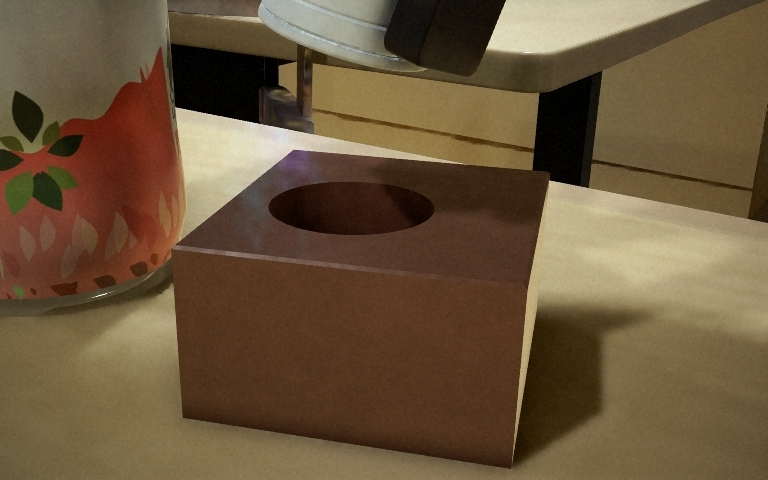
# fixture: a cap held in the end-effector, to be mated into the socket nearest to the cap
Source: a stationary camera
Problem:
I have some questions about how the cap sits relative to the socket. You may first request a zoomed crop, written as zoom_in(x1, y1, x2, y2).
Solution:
zoom_in(100, 0, 500, 400)
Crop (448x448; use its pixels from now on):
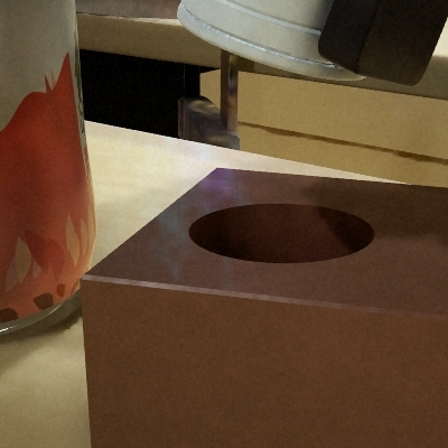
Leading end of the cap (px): [274, 45]
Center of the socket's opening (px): [282, 230]
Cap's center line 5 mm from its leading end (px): [283, 14]
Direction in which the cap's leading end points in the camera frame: [-0.29, 0.87, 0.40]
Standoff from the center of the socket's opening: 0.0330 m
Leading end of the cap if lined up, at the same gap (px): [284, 40]
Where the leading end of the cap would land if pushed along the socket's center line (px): [272, 241]

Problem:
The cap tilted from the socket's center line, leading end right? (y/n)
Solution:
No

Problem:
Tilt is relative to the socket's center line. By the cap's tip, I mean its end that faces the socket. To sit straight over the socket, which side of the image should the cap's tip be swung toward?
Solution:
Right

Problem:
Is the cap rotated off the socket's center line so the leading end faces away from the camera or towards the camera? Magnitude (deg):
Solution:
Away, 4°

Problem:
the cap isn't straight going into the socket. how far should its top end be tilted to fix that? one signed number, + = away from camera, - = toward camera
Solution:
+4°

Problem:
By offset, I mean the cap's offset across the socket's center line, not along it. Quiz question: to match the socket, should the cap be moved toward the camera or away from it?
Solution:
Away from it
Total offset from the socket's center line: 0.0059 m
